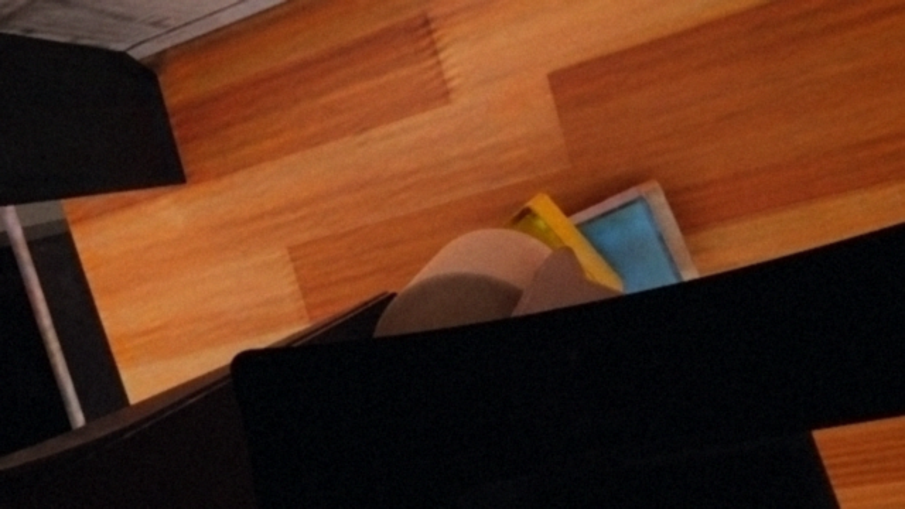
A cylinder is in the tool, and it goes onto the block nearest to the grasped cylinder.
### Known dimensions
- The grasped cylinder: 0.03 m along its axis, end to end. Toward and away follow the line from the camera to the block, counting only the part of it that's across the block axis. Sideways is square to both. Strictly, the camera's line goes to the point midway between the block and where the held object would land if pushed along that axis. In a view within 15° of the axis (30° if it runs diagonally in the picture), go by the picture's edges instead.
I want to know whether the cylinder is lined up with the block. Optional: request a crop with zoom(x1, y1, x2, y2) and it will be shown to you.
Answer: zoom(290, 89, 710, 509)
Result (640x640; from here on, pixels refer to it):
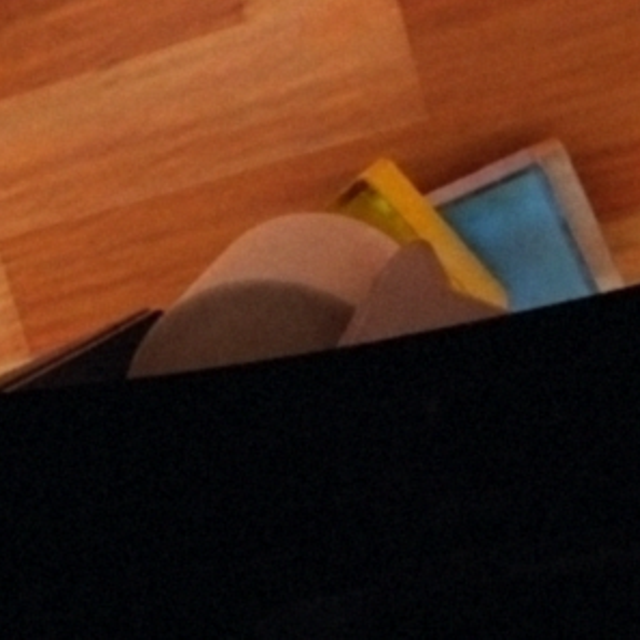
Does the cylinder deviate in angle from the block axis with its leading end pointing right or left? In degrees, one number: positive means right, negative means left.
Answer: -2.7
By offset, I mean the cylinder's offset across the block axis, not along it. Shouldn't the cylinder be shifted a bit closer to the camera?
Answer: No
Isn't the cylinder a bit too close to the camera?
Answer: Yes
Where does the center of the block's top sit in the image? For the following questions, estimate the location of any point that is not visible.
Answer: (350, 330)
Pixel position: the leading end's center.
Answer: (318, 329)
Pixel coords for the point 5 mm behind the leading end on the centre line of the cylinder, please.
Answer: (311, 343)
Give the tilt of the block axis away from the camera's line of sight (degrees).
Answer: 16.6
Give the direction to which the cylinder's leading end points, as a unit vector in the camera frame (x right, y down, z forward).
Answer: [0.22, -0.24, 0.95]
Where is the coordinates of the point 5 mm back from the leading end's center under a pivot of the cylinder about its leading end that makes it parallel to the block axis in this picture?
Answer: (310, 340)
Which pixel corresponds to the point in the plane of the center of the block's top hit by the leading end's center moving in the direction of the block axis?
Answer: (335, 304)
